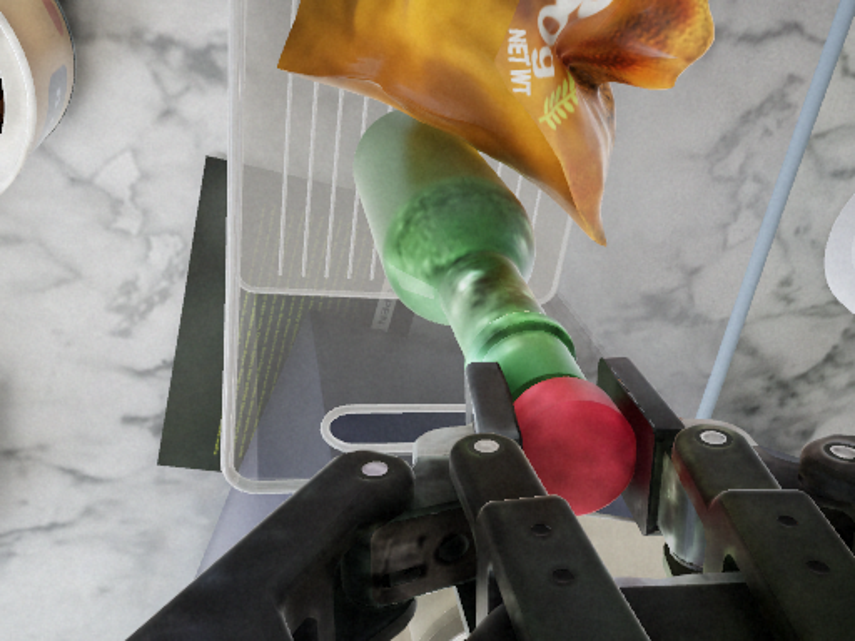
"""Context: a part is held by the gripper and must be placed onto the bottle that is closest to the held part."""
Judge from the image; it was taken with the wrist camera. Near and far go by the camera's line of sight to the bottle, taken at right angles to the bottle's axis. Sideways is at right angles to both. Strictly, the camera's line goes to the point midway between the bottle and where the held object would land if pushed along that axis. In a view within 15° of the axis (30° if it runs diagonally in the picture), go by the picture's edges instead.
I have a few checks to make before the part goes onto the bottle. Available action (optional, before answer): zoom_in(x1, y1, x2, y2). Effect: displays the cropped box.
zoom_in(430, 300, 650, 520)
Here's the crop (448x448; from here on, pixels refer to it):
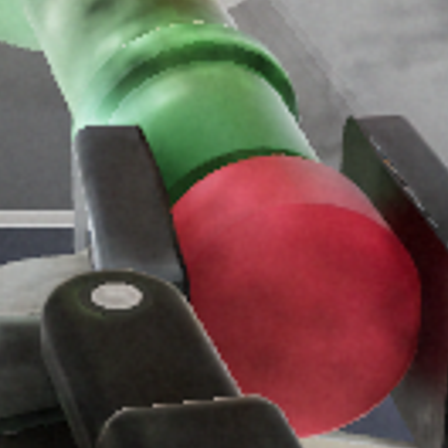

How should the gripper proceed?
Tilt the part's rear end 14.4° further from the camera, pivoting on its leading end. Then slide it straight on.
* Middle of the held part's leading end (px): (266, 266)
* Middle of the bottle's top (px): (243, 233)
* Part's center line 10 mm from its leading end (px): (291, 311)
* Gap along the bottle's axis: 6.2 mm
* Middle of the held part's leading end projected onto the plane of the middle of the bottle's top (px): (246, 231)
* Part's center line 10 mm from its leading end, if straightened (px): (302, 330)
